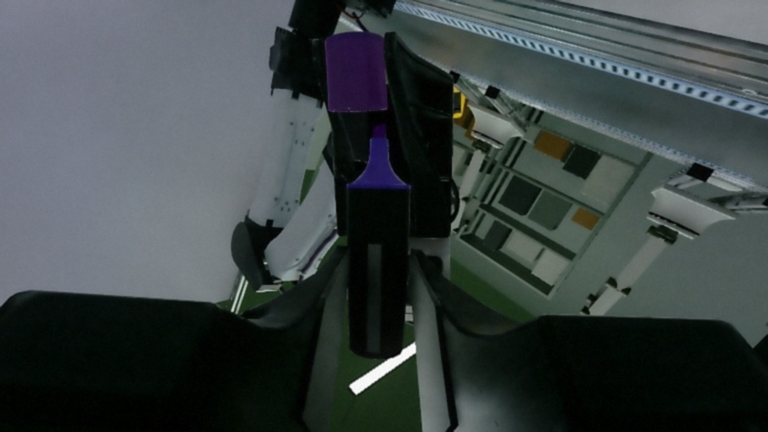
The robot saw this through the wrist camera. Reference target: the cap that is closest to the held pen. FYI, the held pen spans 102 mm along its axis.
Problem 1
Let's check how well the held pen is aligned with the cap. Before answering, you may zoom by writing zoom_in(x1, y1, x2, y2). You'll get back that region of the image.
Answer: zoom_in(290, 30, 480, 220)
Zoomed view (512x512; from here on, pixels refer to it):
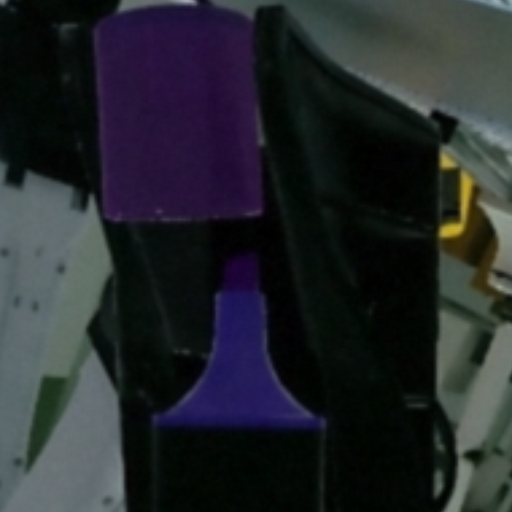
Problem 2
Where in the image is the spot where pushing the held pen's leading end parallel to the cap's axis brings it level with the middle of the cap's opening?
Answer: (240, 205)
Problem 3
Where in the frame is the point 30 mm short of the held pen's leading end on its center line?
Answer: (239, 441)
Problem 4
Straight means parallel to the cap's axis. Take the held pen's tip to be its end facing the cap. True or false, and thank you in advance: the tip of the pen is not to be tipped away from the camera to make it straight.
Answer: True
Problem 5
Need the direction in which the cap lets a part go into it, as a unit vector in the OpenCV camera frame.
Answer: [-0.03, -0.98, -0.21]
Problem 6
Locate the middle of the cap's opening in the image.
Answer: (183, 215)
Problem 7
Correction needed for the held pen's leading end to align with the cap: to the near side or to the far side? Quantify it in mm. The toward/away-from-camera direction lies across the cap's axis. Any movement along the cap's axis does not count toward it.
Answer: Can't tell exactly from this view: somewhere between 2 mm to the far side and 21 mm to the far side. A closer look or another angle would help.
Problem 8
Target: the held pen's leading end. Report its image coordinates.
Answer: (242, 252)
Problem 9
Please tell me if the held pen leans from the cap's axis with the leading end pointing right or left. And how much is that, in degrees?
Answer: Right, 3°
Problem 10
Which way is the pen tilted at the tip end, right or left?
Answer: Right
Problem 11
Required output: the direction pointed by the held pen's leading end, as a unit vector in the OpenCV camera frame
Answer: [0.02, -1.00, -0.07]
